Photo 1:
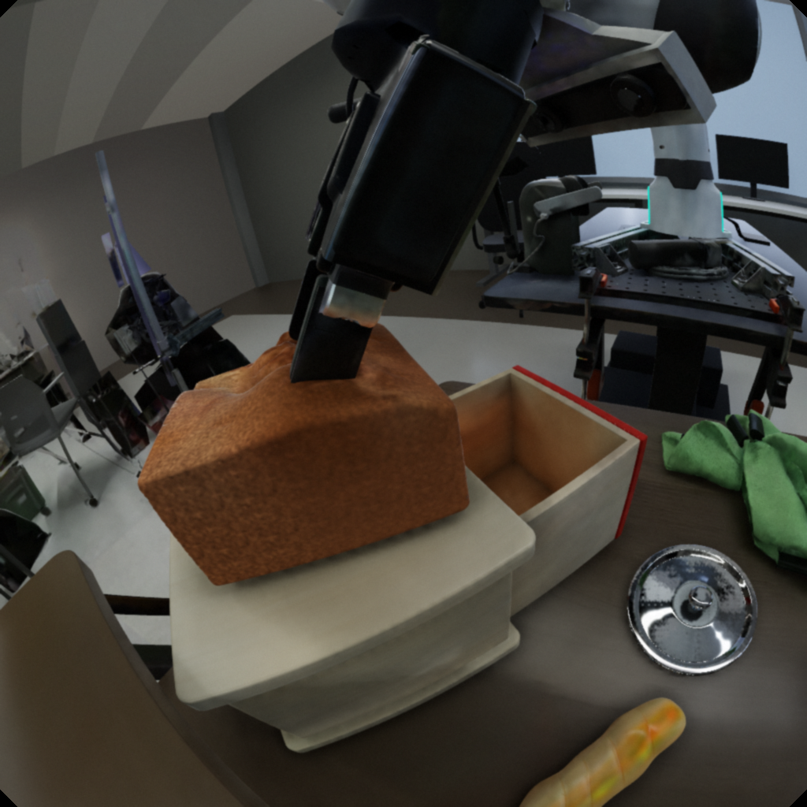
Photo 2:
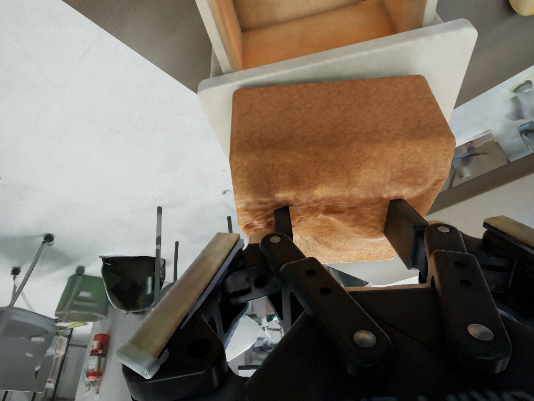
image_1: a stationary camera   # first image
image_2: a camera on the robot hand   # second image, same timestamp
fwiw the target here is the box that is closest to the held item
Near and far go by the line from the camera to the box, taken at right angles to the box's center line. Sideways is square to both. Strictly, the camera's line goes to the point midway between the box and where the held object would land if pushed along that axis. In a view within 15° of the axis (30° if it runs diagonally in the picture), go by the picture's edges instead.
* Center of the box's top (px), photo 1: [304, 509]
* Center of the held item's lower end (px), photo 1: [324, 479]
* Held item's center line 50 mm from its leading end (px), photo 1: [288, 389]
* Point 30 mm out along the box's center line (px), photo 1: [280, 461]
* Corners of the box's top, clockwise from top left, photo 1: [173, 480], [386, 389], [544, 537], [175, 707]
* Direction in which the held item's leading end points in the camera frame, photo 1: [0.19, 0.84, 0.50]
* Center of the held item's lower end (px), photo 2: [319, 150]
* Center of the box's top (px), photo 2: [334, 157]
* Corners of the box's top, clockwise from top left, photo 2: [192, 92], [484, 25], [424, 197], [258, 224]
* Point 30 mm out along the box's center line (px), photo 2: [342, 191]
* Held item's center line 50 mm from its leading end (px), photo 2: [330, 213]
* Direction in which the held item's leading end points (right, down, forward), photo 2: [-0.04, -0.82, 0.56]
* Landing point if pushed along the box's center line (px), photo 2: [318, 145]
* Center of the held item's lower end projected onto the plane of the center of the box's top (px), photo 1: [326, 484]

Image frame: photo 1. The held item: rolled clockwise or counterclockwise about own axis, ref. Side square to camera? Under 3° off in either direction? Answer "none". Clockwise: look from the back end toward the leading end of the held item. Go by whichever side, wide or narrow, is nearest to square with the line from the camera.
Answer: Clockwise

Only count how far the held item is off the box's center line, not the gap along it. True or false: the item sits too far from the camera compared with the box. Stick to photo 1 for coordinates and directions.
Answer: True

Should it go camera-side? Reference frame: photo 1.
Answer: Yes.

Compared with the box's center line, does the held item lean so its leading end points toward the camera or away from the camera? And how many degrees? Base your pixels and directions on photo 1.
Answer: Toward, 1°

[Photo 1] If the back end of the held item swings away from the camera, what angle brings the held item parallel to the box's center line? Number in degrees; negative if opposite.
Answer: -1

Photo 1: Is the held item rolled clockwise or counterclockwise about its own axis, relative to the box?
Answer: Clockwise

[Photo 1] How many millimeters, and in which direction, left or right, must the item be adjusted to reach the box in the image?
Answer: 14.8 mm, left

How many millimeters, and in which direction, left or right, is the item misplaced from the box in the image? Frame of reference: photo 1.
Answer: 14.8 mm, right

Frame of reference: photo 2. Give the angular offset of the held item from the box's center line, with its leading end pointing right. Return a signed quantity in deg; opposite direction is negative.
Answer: 1
